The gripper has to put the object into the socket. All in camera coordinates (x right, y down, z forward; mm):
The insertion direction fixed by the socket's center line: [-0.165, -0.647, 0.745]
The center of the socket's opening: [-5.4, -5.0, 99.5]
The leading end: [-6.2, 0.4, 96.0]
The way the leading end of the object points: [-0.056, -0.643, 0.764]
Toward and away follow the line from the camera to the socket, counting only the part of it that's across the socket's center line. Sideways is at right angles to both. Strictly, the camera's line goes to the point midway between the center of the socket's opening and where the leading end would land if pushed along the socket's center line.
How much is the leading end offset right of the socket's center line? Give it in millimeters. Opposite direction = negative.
-2.0
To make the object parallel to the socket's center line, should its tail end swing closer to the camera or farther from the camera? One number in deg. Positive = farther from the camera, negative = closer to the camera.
+2
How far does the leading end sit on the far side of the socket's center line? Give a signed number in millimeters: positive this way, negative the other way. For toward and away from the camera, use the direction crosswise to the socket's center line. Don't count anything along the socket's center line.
+1.6
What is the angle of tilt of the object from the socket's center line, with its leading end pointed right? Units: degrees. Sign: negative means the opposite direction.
+6
